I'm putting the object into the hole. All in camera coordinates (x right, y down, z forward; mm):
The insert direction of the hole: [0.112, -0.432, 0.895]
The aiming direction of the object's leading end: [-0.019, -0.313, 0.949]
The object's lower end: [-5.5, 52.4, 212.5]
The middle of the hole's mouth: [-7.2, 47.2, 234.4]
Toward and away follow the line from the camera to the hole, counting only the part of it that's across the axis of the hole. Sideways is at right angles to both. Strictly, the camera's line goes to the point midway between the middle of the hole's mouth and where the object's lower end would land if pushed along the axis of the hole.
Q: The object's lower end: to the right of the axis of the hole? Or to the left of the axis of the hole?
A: Right

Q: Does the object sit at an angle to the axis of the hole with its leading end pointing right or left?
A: Left

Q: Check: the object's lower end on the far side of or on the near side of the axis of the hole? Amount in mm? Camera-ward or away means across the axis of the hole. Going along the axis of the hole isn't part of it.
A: Near side, 5.5 mm

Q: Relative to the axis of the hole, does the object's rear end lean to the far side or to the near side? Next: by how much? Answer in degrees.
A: Near side, 8.8°
